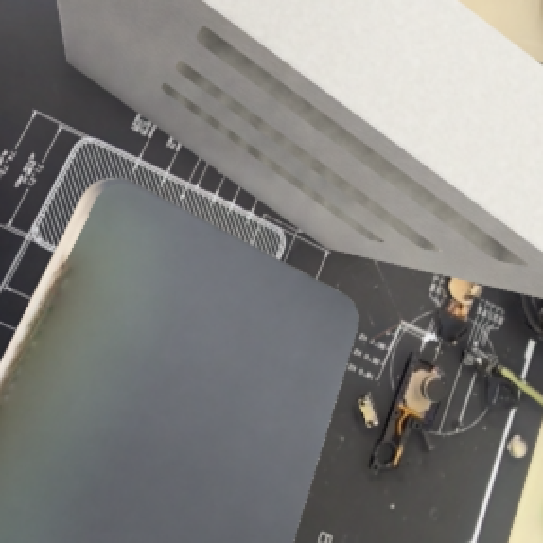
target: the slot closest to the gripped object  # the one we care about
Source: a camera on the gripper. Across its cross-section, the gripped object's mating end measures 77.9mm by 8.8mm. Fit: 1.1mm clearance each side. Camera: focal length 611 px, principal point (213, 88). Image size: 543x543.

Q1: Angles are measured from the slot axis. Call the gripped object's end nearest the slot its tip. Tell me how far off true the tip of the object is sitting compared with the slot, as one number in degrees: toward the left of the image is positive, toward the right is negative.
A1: 11.2°

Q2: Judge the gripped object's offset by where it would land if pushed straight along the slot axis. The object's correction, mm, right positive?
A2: 2.8 mm

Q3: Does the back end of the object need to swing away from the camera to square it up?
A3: Yes

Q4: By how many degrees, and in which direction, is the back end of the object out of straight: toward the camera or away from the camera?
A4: 4.4°, toward the camera
